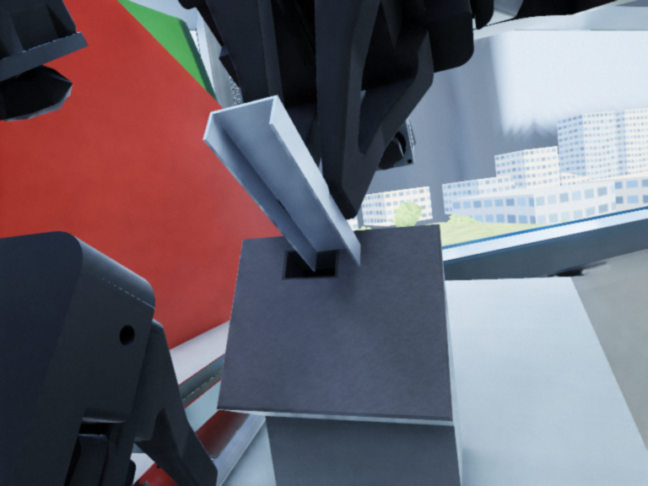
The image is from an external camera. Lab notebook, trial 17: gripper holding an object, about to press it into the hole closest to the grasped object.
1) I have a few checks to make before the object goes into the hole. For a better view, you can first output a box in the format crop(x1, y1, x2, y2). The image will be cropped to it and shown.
crop(260, 110, 460, 310)
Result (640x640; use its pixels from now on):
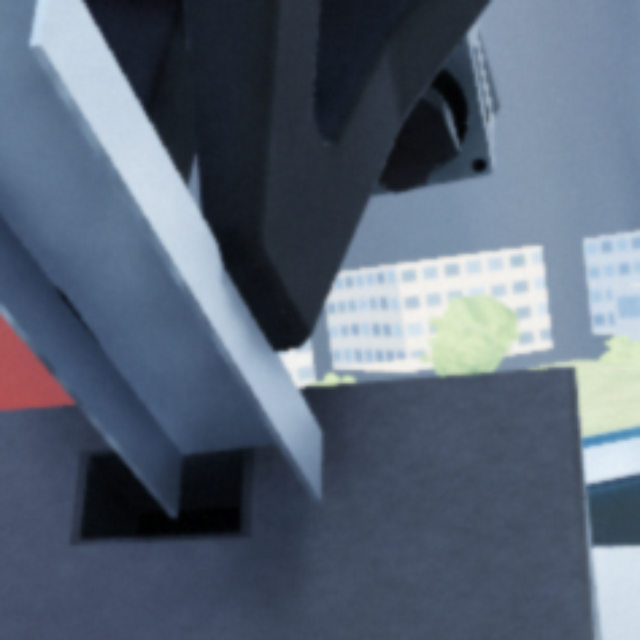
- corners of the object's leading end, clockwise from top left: (176, 449), (322, 432), (320, 502), (171, 517)
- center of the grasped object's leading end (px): (246, 475)
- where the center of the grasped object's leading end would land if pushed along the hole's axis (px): (255, 488)

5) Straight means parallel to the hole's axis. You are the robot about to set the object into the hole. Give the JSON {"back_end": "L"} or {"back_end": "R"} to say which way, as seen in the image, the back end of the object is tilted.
{"back_end": "L"}

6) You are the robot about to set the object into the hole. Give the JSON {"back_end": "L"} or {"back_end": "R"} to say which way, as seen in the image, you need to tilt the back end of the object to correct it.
{"back_end": "R"}
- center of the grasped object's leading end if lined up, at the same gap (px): (151, 479)
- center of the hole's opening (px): (161, 492)
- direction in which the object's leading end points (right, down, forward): [0.34, 0.48, 0.81]

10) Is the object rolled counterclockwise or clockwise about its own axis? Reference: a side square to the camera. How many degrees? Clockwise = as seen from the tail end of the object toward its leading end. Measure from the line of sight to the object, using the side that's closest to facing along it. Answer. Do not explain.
clockwise, 33°

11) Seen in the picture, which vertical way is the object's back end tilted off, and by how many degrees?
Up, 5°

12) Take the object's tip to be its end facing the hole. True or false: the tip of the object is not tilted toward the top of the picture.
True
